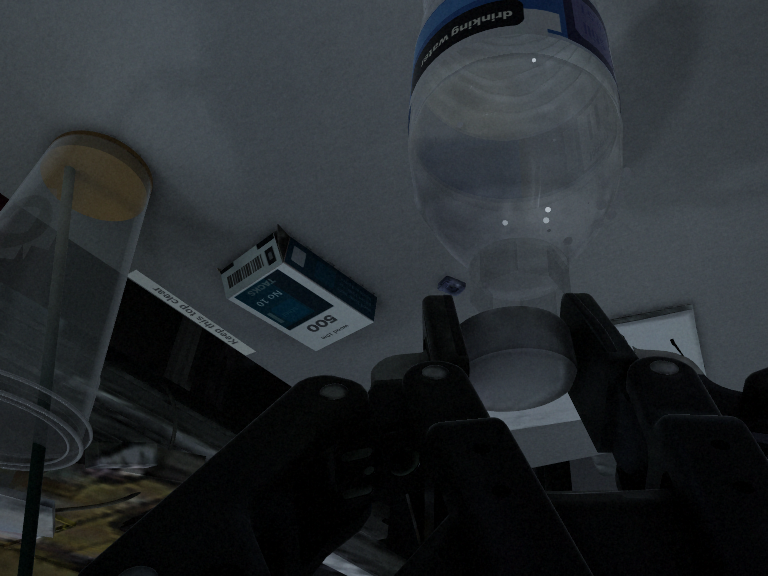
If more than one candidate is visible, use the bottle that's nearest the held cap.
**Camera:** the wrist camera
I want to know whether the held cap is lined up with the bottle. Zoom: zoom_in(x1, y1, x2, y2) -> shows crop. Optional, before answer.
zoom_in(370, 220, 600, 450)
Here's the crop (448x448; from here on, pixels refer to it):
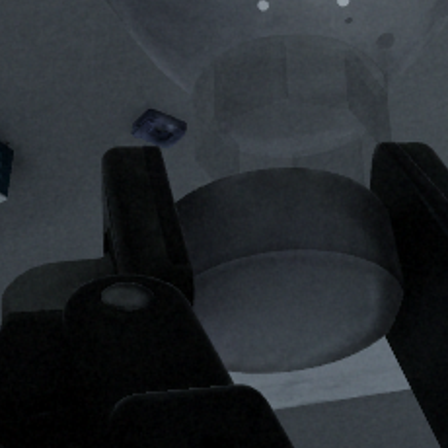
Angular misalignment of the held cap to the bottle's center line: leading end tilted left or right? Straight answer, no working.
left
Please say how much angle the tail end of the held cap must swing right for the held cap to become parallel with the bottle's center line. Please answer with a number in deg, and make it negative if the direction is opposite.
-6
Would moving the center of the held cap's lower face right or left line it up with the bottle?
right
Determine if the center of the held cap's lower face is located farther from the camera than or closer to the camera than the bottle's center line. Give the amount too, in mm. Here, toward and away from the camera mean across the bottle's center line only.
farther, 5 mm
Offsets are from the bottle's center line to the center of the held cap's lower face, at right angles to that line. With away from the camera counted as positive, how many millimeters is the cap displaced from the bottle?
5 mm
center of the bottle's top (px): [291, 153]
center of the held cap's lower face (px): [268, 234]
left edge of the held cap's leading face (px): [149, 247]
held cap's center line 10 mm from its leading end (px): [278, 304]
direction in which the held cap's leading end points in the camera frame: [-0.02, -0.79, 0.61]
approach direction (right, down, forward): [0.08, -0.79, 0.61]
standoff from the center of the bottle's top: 9 mm
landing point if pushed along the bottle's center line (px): [266, 175]
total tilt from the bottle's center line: 6 degrees
